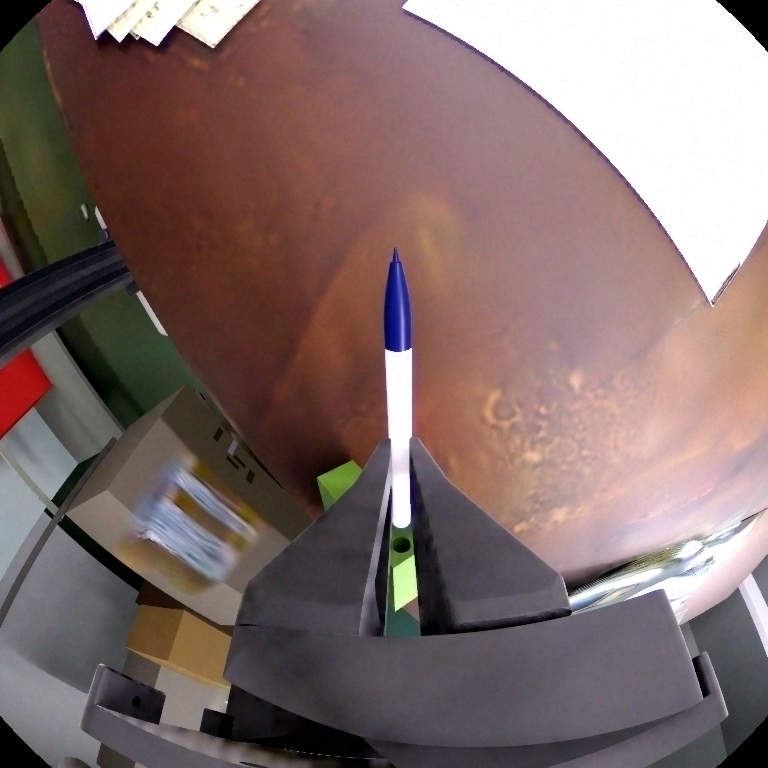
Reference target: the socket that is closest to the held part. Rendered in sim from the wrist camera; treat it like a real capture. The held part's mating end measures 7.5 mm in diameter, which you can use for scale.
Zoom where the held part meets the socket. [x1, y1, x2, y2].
[340, 470, 460, 590]
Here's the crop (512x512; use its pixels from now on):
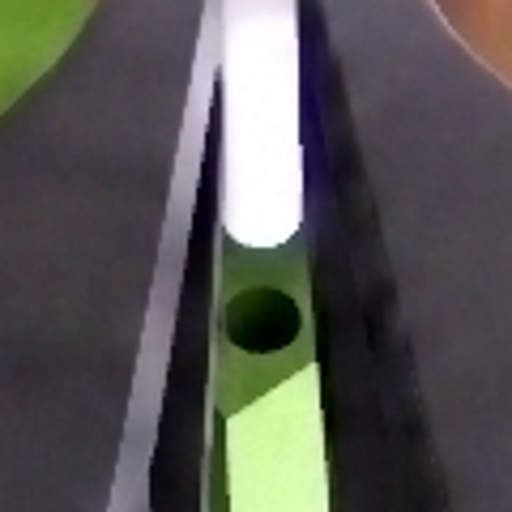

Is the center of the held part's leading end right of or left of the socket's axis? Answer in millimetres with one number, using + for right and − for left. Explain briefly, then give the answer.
Leading end at [261, 216], socket at [261, 319]
Gap along the axis ≈ 15.0 mm
Pushed straight in, it lands at [262, 295]
Its miss has a component of 0.7 px right
Scale that way ≈ 9.52 px/mm
Offset = 0.7 / 9.52 = 0.1 mm
Answer: 0.1

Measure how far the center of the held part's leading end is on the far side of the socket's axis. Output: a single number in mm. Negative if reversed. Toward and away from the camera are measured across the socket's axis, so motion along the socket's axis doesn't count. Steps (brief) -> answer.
Leading end at [261, 216], socket at [261, 319]
Gap along the axis ≈ 15.0 mm
Pushed straight in, it lands at [262, 295]
Its miss has a component of 24.0 px farther from the camera
Scale that way ≈ 7.8 px/mm
Offset = 24.0 / 7.8 = 3.1 mm
Answer: 3.1
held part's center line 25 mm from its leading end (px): [259, 45]
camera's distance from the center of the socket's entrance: 16.1 cm
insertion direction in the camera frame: [0.04, 0.85, 0.53]
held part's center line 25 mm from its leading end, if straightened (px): [259, 50]
